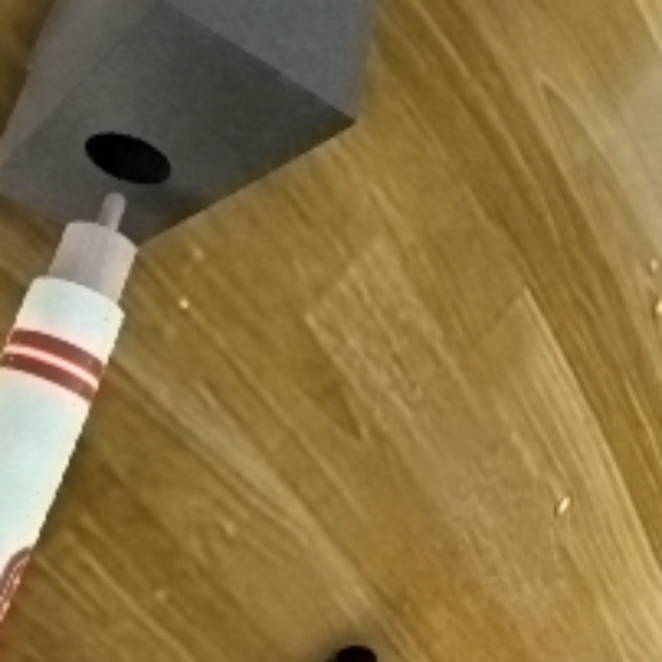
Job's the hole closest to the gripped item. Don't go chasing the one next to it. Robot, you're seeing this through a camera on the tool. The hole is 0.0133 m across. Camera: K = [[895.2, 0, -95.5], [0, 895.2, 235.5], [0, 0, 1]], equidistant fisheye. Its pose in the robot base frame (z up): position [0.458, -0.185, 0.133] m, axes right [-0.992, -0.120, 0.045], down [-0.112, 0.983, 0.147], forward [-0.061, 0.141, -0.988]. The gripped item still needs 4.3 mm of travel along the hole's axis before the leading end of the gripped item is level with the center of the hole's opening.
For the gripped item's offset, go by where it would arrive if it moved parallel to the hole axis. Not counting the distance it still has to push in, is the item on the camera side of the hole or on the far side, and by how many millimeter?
On the far side, 3.1 mm.
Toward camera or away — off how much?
3.1 mm away from the camera.
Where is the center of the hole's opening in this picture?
(127, 159)
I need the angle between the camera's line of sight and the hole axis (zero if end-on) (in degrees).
61
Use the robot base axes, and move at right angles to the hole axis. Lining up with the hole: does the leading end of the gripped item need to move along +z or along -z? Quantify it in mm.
2.5 mm +z
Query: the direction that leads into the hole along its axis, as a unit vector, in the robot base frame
[-0.32, -0.85, -0.43]
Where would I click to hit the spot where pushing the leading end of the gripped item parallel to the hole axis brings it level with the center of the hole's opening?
(126, 169)
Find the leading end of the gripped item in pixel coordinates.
(118, 193)
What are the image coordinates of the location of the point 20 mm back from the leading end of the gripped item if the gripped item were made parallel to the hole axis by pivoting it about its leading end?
(73, 314)
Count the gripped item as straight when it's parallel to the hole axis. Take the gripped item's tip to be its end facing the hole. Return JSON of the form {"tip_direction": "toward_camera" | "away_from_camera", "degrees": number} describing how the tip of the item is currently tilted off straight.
{"tip_direction": "toward_camera", "degrees": 3}
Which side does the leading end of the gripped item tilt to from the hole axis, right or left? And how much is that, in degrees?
1 degree right
